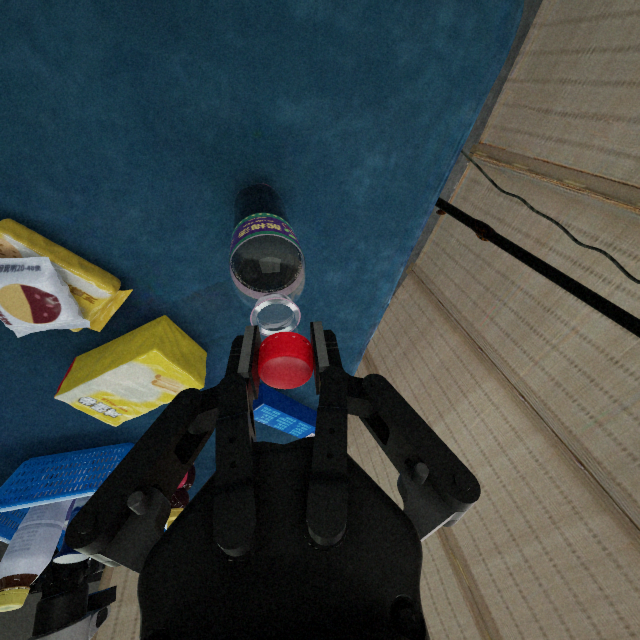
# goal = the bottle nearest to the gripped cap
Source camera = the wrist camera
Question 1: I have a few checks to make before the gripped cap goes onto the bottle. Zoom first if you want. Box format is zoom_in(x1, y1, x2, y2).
zoom_in(230, 290, 330, 390)
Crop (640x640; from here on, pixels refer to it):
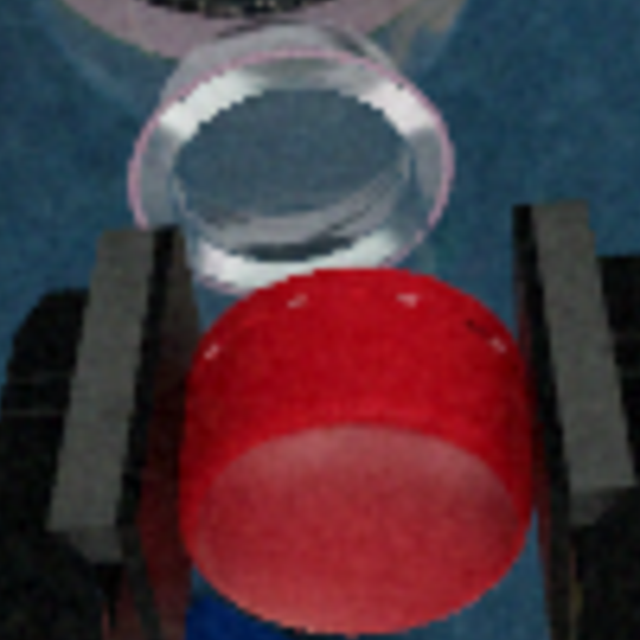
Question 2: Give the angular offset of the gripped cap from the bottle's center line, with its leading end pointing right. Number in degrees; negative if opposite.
7.6
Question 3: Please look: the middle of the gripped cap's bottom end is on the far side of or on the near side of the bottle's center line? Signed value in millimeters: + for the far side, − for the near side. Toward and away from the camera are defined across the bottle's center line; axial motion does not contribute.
0
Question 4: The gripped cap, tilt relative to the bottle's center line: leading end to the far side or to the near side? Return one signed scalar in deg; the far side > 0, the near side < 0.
1.4
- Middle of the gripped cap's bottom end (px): (359, 390)
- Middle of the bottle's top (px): (310, 289)
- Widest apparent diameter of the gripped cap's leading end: 338 px
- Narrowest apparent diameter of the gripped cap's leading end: 238 px
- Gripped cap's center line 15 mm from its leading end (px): (357, 516)
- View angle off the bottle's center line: 42.9°
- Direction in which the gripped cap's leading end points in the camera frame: [-0.08, -0.63, 0.77]
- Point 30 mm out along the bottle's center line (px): (347, 529)
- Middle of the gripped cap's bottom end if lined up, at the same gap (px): (326, 393)
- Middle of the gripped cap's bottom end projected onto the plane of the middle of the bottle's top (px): (341, 287)
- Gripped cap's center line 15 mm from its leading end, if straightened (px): (381, 516)
